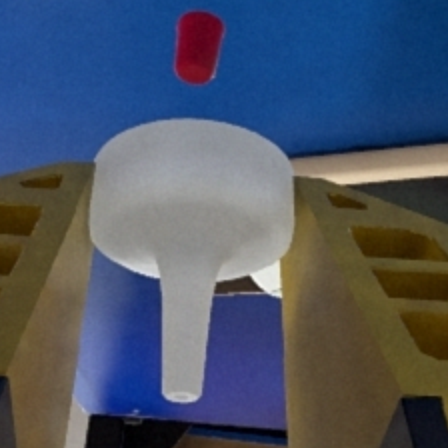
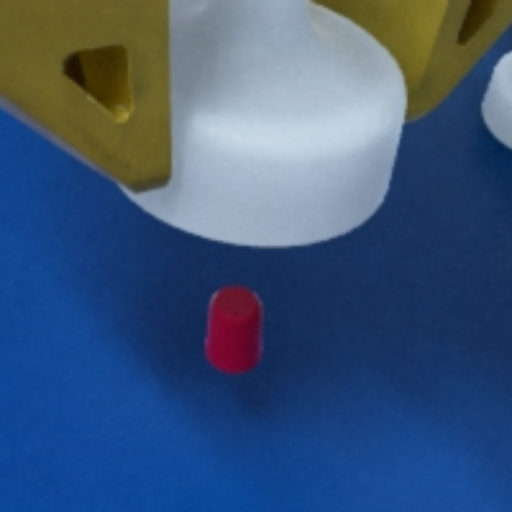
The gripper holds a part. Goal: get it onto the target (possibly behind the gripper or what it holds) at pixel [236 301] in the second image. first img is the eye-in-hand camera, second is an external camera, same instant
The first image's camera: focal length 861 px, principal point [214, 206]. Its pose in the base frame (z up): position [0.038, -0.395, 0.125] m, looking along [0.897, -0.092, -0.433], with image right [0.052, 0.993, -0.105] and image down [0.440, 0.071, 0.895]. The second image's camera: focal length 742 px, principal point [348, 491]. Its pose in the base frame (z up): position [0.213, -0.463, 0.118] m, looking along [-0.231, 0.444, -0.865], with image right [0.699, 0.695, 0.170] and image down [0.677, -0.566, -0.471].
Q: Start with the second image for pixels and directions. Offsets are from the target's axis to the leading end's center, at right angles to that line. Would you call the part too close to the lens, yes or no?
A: No
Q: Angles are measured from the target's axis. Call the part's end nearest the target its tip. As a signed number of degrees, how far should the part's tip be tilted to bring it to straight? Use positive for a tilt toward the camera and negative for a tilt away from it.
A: -6°
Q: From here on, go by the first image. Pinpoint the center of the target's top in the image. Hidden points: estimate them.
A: [194, 75]
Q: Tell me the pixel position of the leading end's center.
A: [193, 178]
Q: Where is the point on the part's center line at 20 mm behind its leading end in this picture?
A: [187, 292]
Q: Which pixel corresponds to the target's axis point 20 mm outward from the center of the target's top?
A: [180, 177]
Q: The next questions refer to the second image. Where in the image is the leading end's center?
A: [250, 156]
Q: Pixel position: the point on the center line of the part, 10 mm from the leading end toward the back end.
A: [256, 66]
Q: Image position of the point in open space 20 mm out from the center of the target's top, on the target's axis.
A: [243, 179]
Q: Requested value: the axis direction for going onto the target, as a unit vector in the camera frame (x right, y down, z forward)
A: [-0.17, 0.47, 0.87]
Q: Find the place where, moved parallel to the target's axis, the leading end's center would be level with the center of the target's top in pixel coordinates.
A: [241, 286]
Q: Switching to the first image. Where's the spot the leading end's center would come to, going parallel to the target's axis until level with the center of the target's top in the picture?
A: [207, 70]
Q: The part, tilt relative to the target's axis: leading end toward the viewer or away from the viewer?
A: Away
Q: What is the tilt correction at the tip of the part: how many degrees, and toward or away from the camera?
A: 5° toward the camera
